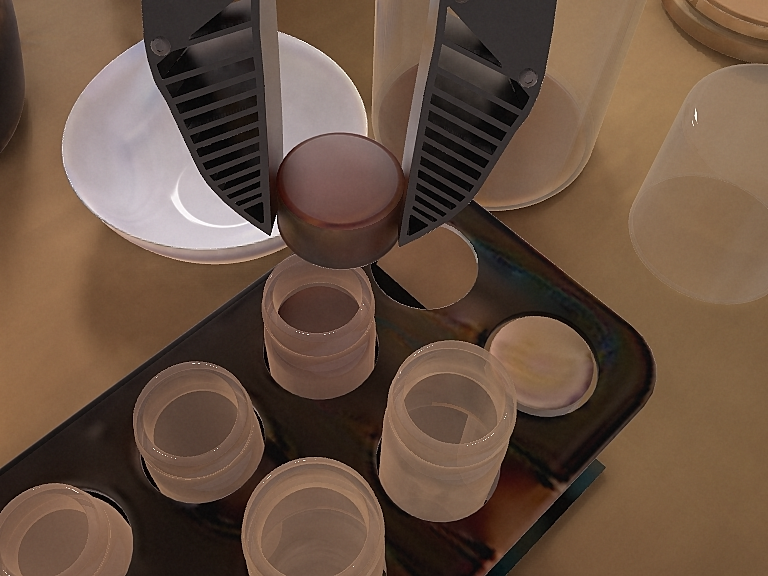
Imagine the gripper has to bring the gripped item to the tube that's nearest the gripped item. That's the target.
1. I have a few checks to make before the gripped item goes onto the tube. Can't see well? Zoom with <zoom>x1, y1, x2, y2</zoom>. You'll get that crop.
<zoom>130, 80, 480, 430</zoom>
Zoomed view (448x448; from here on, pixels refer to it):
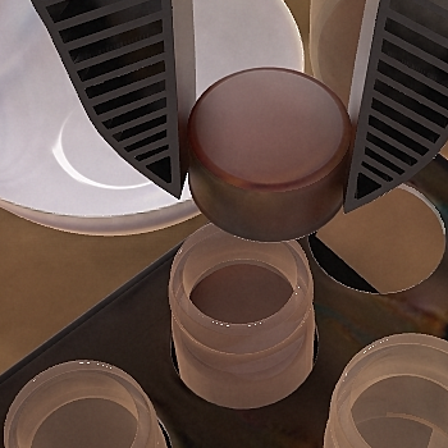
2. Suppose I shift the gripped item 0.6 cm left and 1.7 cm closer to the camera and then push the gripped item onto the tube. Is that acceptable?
Yes. It's already straight, so go ahead.
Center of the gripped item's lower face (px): [269, 176]
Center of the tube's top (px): [240, 271]
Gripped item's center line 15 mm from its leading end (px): [270, 125]
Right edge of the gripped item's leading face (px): [350, 174]
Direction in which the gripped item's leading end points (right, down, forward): [-0.05, 0.54, 0.84]
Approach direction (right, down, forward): [-0.03, 0.53, 0.85]
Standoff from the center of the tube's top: 0.6 cm
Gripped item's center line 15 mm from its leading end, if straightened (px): [268, 126]
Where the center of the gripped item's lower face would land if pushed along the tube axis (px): [269, 195]
